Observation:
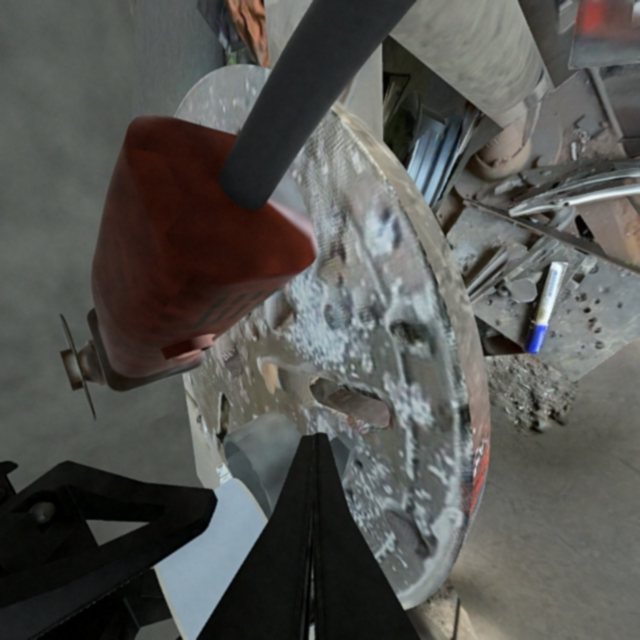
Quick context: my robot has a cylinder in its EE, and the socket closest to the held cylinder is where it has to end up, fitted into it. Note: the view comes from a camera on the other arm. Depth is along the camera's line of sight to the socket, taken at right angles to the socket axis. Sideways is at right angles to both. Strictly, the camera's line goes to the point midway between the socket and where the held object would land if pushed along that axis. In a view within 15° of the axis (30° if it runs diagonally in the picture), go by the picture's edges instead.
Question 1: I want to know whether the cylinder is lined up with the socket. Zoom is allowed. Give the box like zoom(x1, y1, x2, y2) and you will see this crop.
zoom(60, 340, 360, 640)
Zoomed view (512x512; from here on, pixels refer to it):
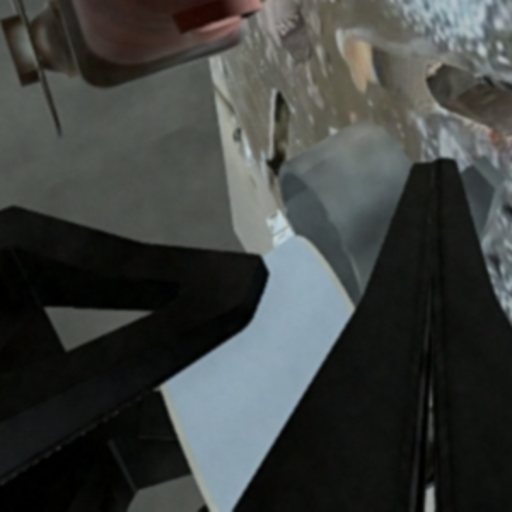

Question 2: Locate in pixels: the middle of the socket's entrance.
x=316, y=240

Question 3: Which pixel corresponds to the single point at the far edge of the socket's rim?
x=304, y=253

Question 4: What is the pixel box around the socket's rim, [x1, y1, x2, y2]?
[282, 172, 357, 313]

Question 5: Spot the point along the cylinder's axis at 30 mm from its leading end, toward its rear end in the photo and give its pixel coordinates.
x=199, y=423

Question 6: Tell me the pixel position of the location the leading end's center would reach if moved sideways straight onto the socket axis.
x=310, y=245

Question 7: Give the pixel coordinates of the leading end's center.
x=333, y=299

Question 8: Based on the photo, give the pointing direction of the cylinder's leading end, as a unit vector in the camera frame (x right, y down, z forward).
[0.70, -0.32, 0.64]

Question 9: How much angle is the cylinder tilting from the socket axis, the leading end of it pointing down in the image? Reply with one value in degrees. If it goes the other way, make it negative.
-3

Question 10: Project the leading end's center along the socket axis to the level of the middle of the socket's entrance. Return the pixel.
x=339, y=293
